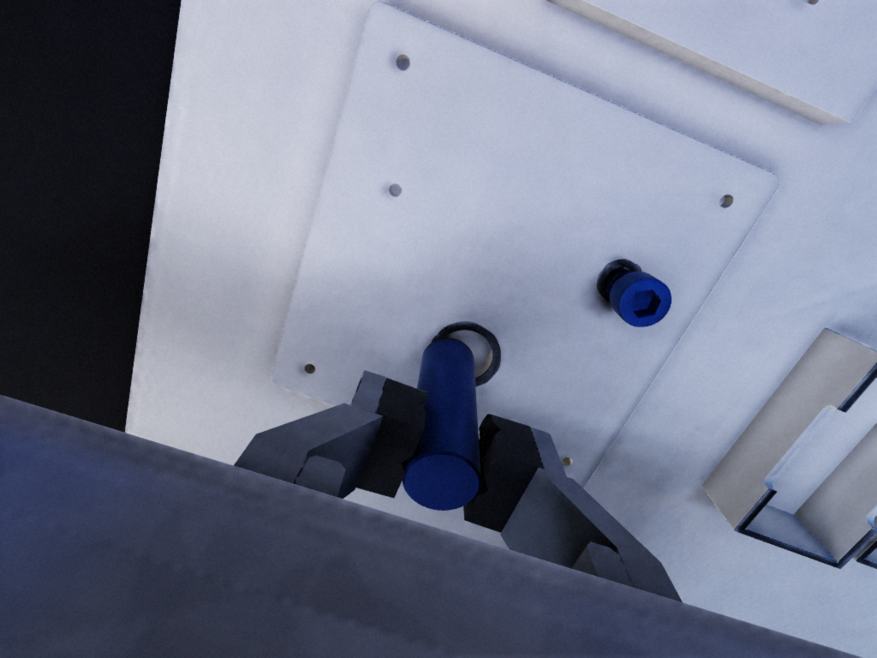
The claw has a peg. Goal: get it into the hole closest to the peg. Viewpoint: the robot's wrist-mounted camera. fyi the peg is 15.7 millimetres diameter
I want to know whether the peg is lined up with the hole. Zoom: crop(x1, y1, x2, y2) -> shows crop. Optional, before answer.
crop(330, 240, 580, 490)
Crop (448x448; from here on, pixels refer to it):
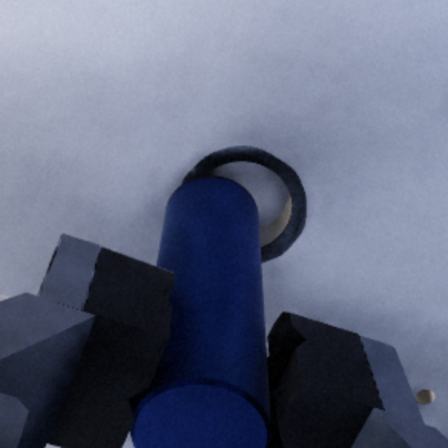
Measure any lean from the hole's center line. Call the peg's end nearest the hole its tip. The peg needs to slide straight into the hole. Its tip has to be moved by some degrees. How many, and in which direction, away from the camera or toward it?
4.3 degrees, away from the camera.
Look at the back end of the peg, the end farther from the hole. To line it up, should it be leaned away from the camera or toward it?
Toward it
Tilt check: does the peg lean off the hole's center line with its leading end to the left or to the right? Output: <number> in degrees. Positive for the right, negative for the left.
-0.6
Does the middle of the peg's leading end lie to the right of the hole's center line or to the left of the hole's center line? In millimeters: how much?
left, 5.0 mm
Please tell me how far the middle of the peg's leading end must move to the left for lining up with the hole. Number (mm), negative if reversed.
-5.0
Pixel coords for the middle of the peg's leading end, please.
(211, 216)
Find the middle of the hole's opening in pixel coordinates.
(241, 208)
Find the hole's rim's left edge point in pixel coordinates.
(191, 206)
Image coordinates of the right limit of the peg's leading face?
(258, 217)
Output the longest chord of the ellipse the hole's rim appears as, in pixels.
100 px
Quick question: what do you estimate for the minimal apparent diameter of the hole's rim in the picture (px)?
91 px
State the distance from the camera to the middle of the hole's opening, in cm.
13.4 cm
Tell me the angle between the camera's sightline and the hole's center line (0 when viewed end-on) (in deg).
24.6°
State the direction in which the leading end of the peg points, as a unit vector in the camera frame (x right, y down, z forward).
[0.04, -0.43, 0.90]
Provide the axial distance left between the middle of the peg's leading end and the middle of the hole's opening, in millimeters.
3.5 mm
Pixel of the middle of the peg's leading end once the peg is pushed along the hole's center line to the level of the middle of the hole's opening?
(212, 207)
